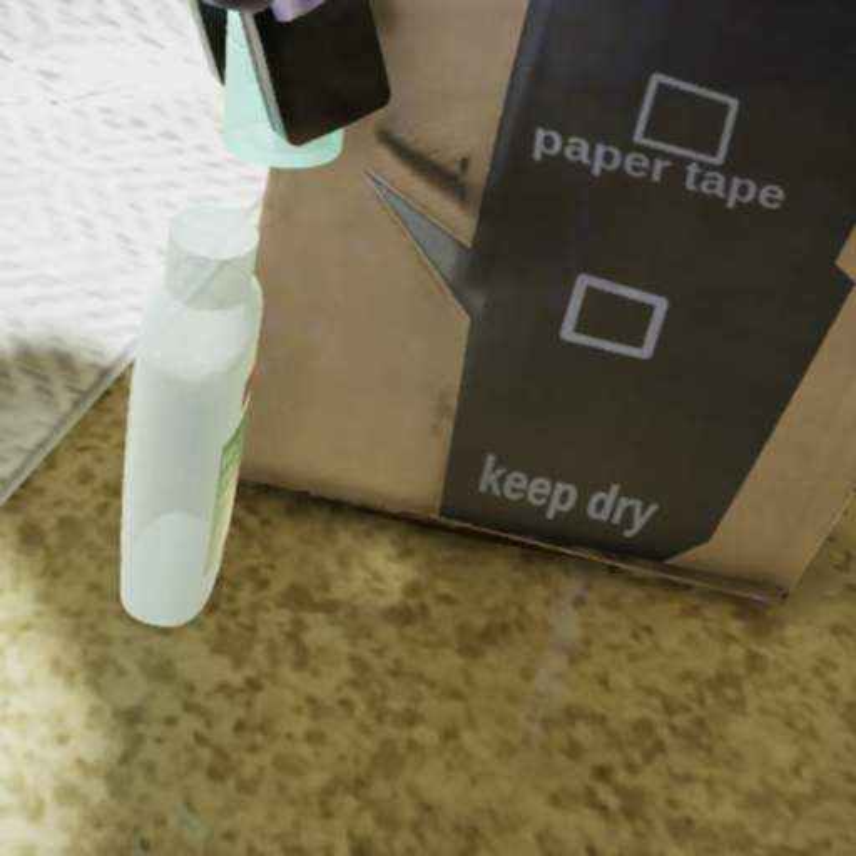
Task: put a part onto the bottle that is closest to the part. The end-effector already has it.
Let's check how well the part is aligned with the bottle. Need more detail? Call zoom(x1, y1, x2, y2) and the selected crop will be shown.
zoom(110, 10, 460, 360)
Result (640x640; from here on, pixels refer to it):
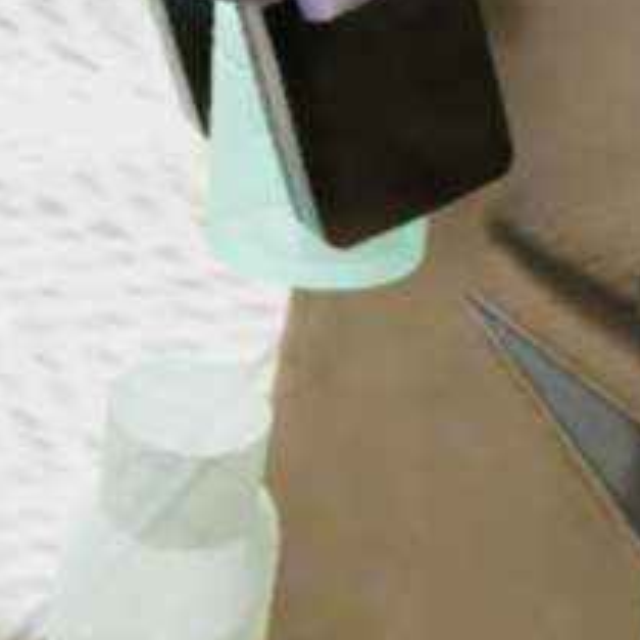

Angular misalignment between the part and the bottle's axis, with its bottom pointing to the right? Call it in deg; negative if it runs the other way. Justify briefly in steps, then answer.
Bottom at (315, 247)
10 mm back along its center line: (320, 154)
If it were straight, that would be at (328, 163)
The difference has a component of 8.5 px to the left
At about 9.98 px/mm, that's 8.5 / 9.98 = 0.9 mm
Its rear end leans asin(0.9 / 10) = 5° that way, so its bottom points to the right
Final answer: 5

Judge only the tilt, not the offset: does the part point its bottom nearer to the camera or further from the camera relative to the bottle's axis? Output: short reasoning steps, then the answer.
Bottom at (315, 247)
10 mm back along its center line: (320, 154)
If it were straight, that would be at (328, 163)
The difference has a component of 9.5 px further from the camera
At about 5.23 px/mm, that's 9.5 / 5.23 = 1.8 mm
Its rear end leans asin(1.8 / 10) = 10° that way, so its bottom points nearer to the camera
Final answer: nearer

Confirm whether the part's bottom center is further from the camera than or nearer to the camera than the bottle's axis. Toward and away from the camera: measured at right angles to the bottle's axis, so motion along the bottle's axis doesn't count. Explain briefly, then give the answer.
Bottom at (315, 247), bottle at (190, 405)
Gap along the axis ≈ 20.7 mm
Pushed straight on, it lands at (290, 408)
Its miss has a component of 12.8 px further from the camera
Scale that way ≈ 5.54 px/mm
Offset = 12.8 / 5.54 = 2.3 mm
Final answer: further

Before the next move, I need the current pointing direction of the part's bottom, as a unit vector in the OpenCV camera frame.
[-0.11, 0.84, 0.54]

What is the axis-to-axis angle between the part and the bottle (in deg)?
12
